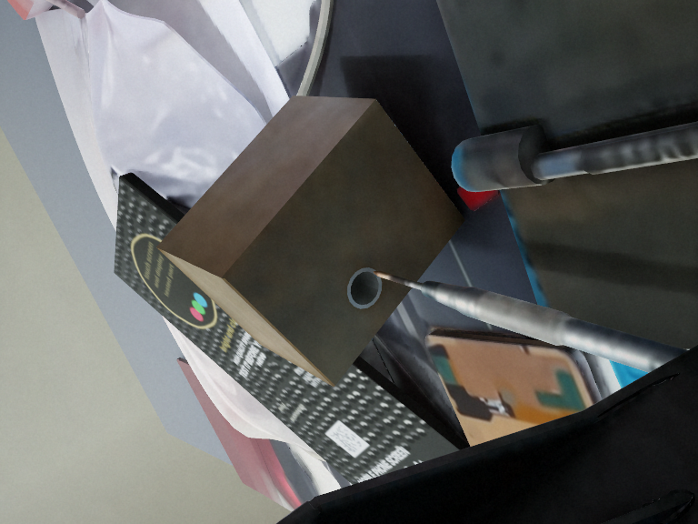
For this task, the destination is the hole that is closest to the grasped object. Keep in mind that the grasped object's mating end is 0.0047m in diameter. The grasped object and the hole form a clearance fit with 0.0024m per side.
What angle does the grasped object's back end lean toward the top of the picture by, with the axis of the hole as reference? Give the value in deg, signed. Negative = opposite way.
1

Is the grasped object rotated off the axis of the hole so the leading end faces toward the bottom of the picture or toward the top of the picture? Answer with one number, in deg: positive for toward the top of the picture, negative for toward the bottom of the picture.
-1

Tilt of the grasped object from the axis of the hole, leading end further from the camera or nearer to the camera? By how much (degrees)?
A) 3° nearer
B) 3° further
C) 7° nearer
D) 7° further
B

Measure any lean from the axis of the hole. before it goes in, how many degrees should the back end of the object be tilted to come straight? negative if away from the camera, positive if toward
-3°
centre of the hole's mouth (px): (364, 288)
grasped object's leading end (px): (373, 272)
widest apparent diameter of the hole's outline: 34 px
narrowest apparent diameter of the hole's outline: 27 px
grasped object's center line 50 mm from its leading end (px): (493, 308)
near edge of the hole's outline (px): (351, 283)
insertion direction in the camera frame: [-0.55, -0.19, 0.81]
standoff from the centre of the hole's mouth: 2.0 mm
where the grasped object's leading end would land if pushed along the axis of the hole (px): (369, 270)
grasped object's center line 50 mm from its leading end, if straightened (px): (500, 315)
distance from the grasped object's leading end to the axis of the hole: 5.1 mm
